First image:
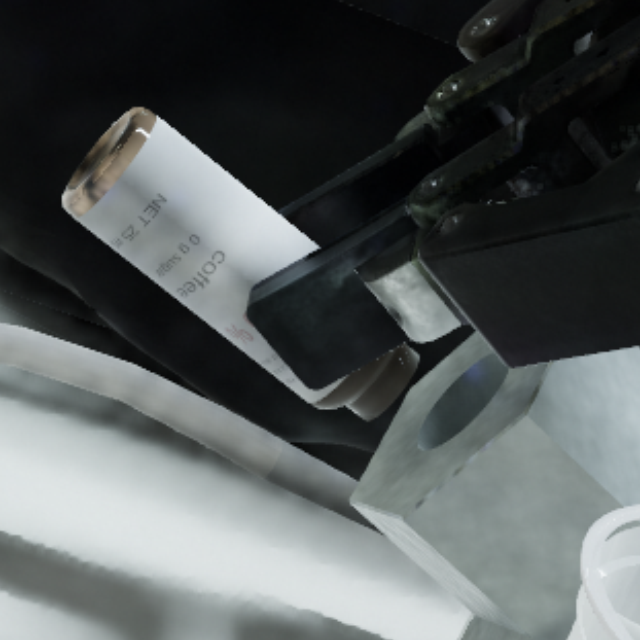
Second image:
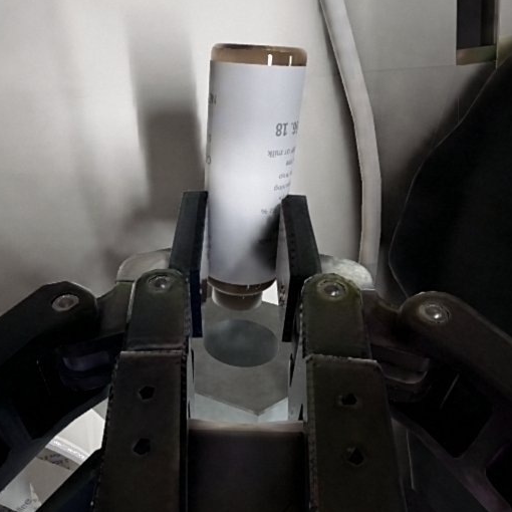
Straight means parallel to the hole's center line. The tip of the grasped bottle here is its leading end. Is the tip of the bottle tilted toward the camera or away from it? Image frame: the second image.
toward

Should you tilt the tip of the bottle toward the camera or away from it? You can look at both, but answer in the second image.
away

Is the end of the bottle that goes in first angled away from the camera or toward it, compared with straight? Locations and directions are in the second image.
toward

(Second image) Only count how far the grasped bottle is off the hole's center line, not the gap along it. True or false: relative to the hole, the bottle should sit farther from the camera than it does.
False

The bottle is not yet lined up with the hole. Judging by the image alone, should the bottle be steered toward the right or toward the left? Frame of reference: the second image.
Toward the right

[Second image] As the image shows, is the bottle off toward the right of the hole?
No
